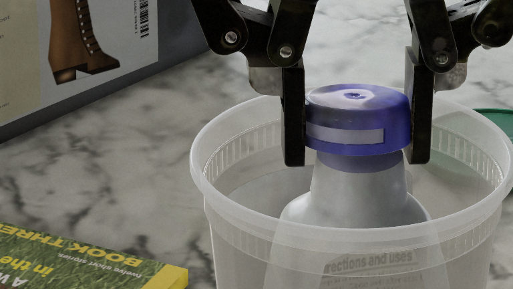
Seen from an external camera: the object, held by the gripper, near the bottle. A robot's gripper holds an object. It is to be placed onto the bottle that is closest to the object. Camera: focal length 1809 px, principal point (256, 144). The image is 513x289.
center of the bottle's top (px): (359, 153)
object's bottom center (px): (354, 138)
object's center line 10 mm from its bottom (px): (355, 111)
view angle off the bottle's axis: 63°
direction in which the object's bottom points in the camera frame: [0.00, 0.95, 0.31]
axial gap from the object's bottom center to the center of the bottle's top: 3.6 mm
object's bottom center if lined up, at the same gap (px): (359, 144)
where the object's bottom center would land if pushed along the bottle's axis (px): (354, 147)

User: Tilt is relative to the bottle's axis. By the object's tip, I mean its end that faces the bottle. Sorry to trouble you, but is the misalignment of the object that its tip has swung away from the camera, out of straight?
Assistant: No

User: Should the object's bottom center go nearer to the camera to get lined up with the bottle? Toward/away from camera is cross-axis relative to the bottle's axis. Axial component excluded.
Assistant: yes

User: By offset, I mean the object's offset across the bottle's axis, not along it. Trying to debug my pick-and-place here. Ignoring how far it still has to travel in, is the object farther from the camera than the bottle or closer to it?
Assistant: Farther

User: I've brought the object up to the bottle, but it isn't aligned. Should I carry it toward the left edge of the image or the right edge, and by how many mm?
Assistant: The right edge, 1.8 mm

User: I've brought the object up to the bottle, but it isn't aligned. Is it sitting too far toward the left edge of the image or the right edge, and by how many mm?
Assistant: The left edge, 1.8 mm

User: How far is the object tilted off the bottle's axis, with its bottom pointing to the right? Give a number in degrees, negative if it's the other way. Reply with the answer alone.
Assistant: 0
